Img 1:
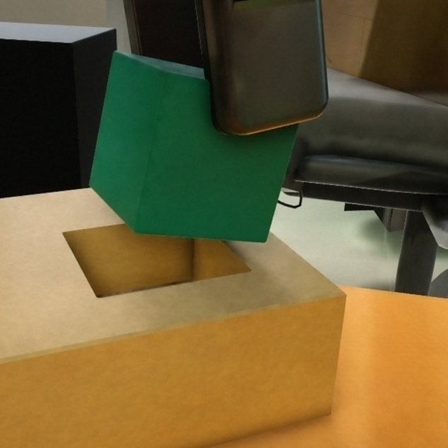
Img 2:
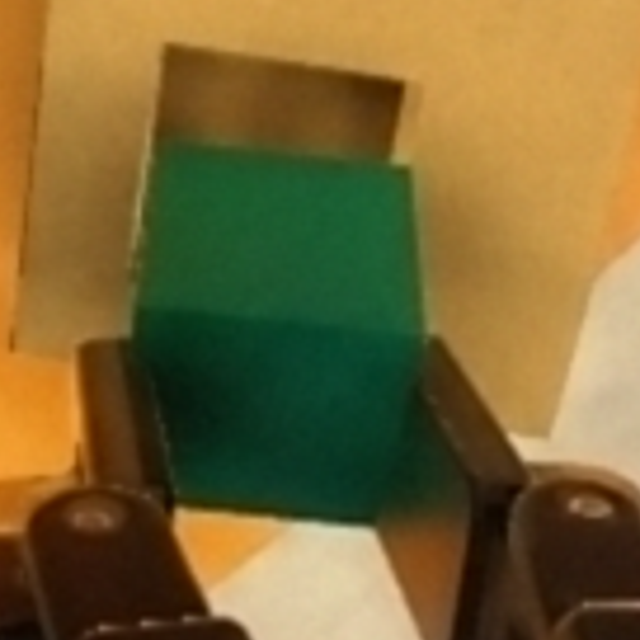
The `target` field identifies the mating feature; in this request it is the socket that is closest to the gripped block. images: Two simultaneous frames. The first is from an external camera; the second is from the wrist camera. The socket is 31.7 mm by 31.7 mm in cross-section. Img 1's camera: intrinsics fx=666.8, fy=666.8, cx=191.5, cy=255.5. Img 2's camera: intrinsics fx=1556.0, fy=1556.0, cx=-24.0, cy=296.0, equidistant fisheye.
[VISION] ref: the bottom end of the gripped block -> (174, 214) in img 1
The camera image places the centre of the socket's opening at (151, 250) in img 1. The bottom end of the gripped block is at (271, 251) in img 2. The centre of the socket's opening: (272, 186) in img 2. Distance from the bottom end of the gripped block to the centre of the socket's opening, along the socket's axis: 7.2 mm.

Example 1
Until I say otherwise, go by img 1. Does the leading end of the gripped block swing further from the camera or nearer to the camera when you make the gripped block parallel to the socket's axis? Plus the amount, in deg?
further, 6 degrees
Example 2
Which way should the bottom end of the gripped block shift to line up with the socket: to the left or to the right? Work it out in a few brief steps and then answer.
Leading end at (174, 214), socket at (151, 250)
Gap along the axis ≈ 7.2 mm
Pushed straight in, it lands at (174, 245)
Its miss has a component of 22.5 px to the right
Scale that way ≈ 4.7 px/mm
Offset = 22.5 / 4.7 = 4.8 mm
=> left
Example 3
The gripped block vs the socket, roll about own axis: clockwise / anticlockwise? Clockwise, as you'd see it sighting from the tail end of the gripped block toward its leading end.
anticlockwise
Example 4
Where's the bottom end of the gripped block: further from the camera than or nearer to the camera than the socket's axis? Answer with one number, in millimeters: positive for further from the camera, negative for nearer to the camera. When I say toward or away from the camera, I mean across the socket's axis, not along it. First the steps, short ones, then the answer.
Img 1: leading end at (174, 214), socket at (151, 250)
Img 2: leading end at (271, 251), socket at (272, 186)
Let g be the gap along the axis, d the offset away from img 1's camera, and s the offset to the right in img 1
s ≈ 4.8 mm
In img 1 it looks 7.6 mm out along the axis: 0.9 g + 0.43 d - 0.01 s = 7.6
In img 2 it looks 0.1 mm across the axis (right is positive): 0.89 d - 0.45 s = 0.1
Solving: g = 7.3 mm, d = 2.5 mm
=> 2.5
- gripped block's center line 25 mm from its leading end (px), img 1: (201, 95)
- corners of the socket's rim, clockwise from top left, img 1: (61, 232), (193, 213), (252, 271), (97, 298)
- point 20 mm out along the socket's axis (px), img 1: (150, 159)
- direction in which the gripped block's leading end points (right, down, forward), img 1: [-0.22, 0.92, 0.32]
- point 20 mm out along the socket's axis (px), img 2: (270, 253)
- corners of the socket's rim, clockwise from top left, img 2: (159, 40), (426, 83), (375, 323), (126, 283)
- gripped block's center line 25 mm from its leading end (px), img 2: (265, 397)
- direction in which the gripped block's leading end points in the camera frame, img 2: [0.17, -0.64, 0.75]
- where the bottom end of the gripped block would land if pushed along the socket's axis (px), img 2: (271, 227)
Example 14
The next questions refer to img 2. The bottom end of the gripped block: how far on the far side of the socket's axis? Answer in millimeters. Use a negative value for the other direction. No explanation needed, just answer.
5.4
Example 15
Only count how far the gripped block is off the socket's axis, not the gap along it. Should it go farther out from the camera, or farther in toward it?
Farther in toward the camera, 5.4 mm.
